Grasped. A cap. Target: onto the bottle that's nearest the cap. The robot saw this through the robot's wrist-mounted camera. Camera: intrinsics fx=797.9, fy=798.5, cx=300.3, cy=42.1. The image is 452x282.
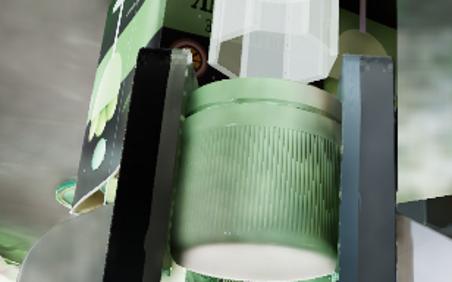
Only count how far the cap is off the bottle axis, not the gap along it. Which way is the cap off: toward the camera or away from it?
Away from the camera, 1.9 mm.
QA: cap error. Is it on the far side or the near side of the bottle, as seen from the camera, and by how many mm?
Far side, 1.9 mm
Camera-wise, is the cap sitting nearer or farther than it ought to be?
farther
